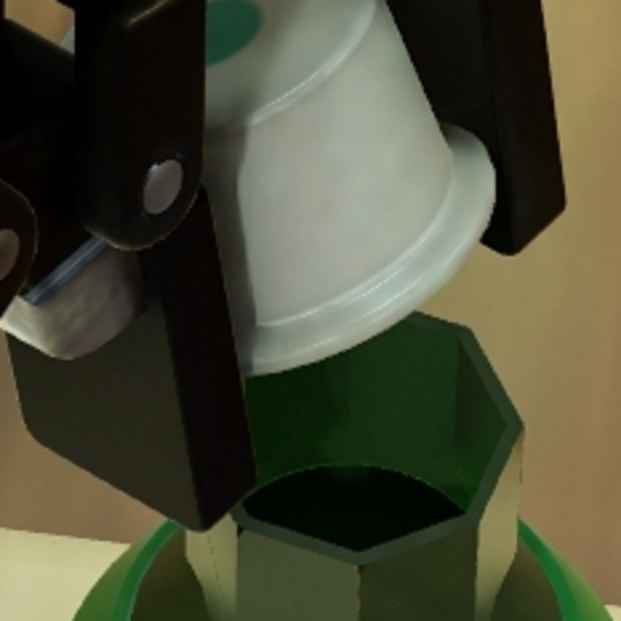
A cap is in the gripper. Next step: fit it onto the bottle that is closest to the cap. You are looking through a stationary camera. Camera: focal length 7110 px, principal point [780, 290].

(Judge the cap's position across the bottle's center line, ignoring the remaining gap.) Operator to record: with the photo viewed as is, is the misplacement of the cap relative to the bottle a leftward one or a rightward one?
Leftward
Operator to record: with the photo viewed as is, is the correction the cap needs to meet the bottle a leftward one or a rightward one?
Rightward
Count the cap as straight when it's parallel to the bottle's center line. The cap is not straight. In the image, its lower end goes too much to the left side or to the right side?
right
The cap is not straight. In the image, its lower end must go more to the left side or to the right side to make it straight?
left
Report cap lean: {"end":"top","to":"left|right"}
{"end":"top","to":"left"}
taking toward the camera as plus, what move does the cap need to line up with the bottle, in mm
+10 mm
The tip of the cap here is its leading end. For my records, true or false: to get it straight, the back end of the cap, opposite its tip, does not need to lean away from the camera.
True
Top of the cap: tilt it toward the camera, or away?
Toward
